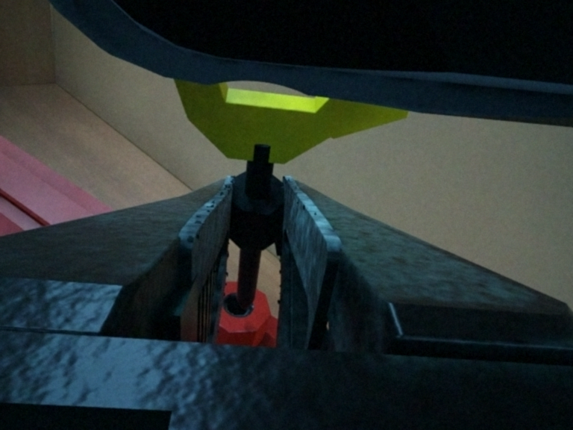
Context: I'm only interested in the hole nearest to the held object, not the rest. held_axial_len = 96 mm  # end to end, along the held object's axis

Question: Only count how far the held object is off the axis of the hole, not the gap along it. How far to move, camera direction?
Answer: 4.2 mm away from the camera.

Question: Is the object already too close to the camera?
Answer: Yes

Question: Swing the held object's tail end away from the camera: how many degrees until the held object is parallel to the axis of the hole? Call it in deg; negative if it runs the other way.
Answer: 12.6

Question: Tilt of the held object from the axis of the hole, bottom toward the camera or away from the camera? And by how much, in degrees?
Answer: away, 12.6°

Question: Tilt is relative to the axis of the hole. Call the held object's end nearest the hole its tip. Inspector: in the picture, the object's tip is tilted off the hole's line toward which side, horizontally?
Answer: Right

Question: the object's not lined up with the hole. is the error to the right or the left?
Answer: to the right

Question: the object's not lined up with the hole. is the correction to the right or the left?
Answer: to the left
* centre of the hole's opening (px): (238,304)
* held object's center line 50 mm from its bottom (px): (256,202)
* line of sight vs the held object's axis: 29.5°
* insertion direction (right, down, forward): [-0.26, 0.78, 0.58]
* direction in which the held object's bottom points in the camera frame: [-0.13, 0.66, 0.74]
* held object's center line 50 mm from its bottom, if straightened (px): (282,180)
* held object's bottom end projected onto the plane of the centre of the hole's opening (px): (241,315)
